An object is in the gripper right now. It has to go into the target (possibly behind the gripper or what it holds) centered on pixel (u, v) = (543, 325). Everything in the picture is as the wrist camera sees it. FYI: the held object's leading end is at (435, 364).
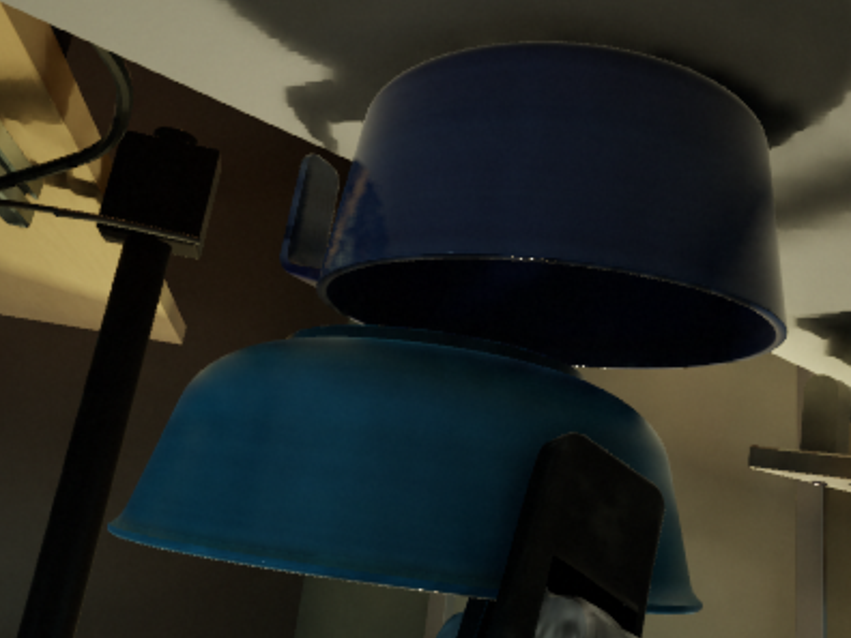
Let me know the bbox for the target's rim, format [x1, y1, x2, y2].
[328, 259, 774, 368]
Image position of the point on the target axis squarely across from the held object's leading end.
(538, 382)
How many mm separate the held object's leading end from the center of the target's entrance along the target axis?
14 mm
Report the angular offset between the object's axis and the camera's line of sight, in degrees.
79 degrees
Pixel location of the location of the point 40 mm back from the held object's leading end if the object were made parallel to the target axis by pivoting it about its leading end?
(410, 552)
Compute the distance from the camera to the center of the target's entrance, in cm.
19.4 cm
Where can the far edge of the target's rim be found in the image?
(529, 361)
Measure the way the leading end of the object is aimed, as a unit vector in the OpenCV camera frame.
[0.13, -0.94, 0.32]
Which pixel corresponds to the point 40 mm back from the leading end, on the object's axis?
(408, 552)
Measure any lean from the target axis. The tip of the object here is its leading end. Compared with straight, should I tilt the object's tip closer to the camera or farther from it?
Closer to the camera.
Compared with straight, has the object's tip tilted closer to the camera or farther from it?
Farther from the camera.
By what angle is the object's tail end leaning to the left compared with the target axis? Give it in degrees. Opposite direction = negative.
0
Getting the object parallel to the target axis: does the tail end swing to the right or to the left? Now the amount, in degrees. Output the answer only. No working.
0 degrees
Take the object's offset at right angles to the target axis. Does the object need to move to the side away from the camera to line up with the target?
Yes
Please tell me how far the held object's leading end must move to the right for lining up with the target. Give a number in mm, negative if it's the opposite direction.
24
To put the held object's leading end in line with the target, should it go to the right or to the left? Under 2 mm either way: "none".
right
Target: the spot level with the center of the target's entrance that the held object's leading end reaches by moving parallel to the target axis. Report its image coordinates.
(443, 306)
